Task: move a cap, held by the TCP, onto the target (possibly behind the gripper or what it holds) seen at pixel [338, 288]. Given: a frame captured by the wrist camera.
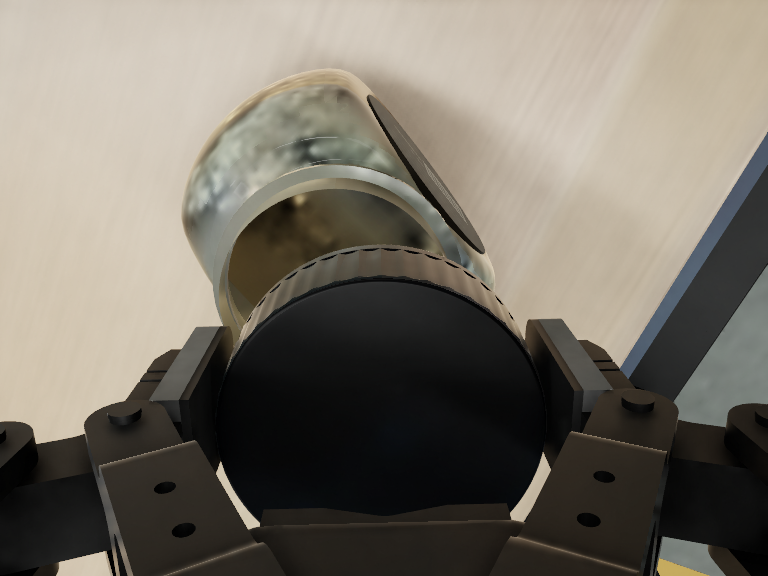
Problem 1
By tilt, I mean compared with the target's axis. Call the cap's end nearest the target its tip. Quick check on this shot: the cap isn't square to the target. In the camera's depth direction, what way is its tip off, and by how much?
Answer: Away from the camera, 4°
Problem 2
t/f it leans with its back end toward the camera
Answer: true
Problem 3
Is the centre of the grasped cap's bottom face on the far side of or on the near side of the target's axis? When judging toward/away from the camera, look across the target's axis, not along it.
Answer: Far side
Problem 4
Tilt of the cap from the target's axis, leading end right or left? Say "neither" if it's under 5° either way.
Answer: neither
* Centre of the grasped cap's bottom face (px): (380, 386)
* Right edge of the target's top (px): (464, 290)
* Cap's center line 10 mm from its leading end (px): (381, 409)
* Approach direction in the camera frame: [-0.03, -0.38, 0.92]
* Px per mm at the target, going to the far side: 3.7
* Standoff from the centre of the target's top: 3.0 cm
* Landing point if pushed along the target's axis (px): (378, 326)
